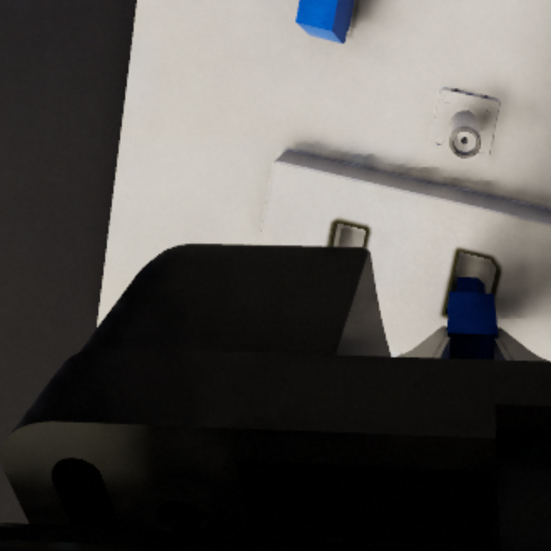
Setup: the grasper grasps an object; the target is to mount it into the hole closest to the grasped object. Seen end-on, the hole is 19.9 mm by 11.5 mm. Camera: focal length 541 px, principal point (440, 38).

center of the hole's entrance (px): (471, 288)
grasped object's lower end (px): (470, 303)
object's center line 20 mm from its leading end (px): (471, 355)
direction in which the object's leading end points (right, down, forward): [0.04, -0.16, 0.99]
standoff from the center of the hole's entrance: 0.3 mm
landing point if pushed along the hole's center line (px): (470, 303)
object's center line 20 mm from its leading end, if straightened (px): (470, 354)
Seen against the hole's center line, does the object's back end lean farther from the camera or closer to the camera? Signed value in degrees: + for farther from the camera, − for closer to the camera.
0
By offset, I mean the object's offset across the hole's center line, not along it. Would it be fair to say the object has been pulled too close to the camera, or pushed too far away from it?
pushed
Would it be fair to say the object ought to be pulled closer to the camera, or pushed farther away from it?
pulled
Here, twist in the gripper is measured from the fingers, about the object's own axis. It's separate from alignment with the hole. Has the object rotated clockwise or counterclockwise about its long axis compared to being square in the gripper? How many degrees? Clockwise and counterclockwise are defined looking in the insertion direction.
0°
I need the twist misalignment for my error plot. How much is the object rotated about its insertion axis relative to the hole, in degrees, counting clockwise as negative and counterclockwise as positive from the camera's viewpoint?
11°
